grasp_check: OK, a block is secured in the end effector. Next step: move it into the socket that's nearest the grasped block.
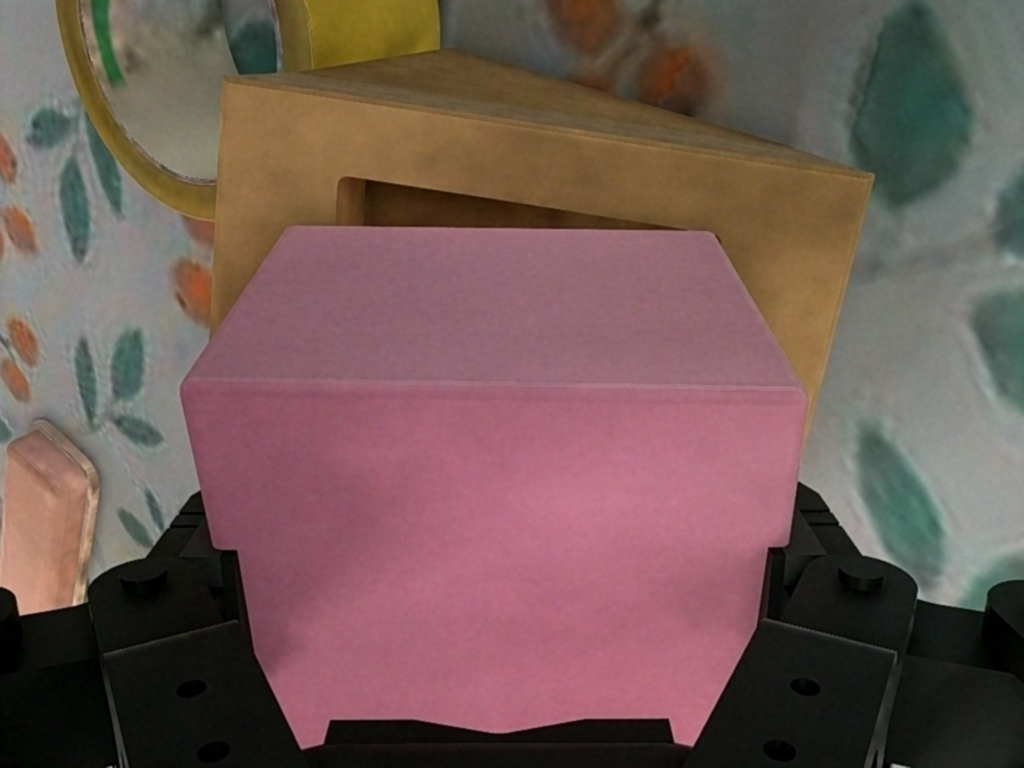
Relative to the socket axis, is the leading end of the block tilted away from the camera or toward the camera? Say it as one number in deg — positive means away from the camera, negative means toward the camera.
-10
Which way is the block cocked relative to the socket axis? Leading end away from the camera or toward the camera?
Toward
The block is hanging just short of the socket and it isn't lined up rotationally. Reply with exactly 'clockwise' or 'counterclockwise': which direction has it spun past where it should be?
counterclockwise
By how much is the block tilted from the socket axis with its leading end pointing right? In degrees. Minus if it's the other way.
-1
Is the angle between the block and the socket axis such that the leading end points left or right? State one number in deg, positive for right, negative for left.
-1
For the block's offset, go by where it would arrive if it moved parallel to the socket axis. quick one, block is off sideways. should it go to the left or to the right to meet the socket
to the right
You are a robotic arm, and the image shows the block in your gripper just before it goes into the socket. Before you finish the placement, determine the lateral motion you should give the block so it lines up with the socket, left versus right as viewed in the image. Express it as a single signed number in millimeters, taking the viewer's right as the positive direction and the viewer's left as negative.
+1 mm
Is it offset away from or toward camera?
Toward
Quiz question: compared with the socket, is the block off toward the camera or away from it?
Toward it
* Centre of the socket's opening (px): (509, 386)
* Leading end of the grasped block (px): (504, 408)
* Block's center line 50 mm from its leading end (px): (502, 587)
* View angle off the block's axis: 29°
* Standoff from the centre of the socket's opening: 16 mm
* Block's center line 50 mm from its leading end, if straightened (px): (497, 535)
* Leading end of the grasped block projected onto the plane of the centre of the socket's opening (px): (506, 380)
